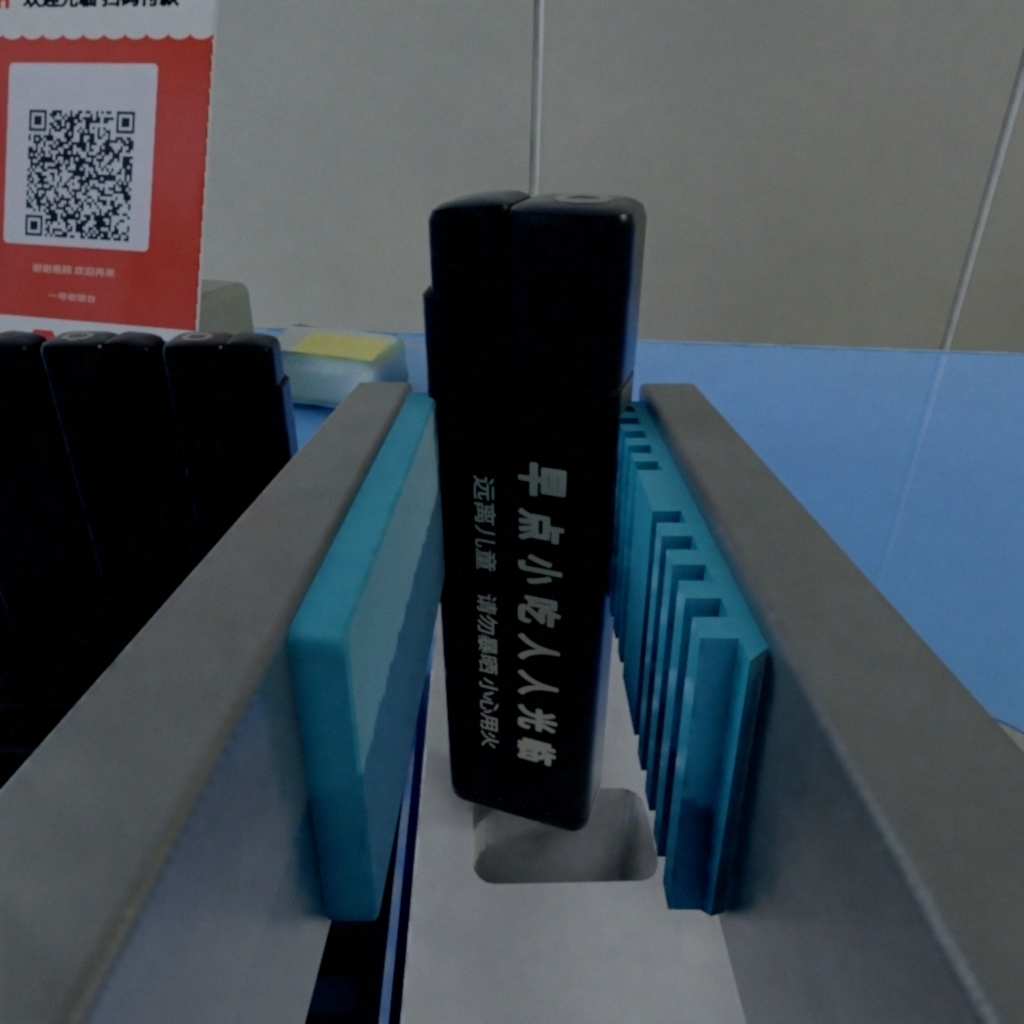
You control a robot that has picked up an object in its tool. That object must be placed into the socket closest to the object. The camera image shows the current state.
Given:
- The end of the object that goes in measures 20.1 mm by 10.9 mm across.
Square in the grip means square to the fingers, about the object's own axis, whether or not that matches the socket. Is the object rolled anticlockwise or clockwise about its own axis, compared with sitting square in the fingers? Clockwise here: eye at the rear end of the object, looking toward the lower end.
clockwise

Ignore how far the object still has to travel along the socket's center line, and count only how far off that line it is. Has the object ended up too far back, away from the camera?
Yes

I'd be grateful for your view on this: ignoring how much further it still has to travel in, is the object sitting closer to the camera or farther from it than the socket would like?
farther

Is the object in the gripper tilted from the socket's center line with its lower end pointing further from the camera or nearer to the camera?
further

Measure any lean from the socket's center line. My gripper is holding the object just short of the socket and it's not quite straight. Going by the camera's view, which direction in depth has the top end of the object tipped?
Toward the camera

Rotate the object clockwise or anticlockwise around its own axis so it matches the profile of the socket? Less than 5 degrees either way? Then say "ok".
anticlockwise

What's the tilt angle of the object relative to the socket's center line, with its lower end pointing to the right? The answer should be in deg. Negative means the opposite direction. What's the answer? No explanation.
1.0

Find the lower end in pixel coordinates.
(526, 788)

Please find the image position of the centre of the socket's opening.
(562, 832)

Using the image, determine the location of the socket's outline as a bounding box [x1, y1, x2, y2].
[472, 787, 663, 884]

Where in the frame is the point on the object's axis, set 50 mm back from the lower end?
(529, 474)

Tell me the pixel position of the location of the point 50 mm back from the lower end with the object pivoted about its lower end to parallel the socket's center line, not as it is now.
(538, 466)

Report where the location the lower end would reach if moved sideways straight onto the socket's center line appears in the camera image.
(563, 821)

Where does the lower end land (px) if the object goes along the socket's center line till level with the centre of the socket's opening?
(525, 799)
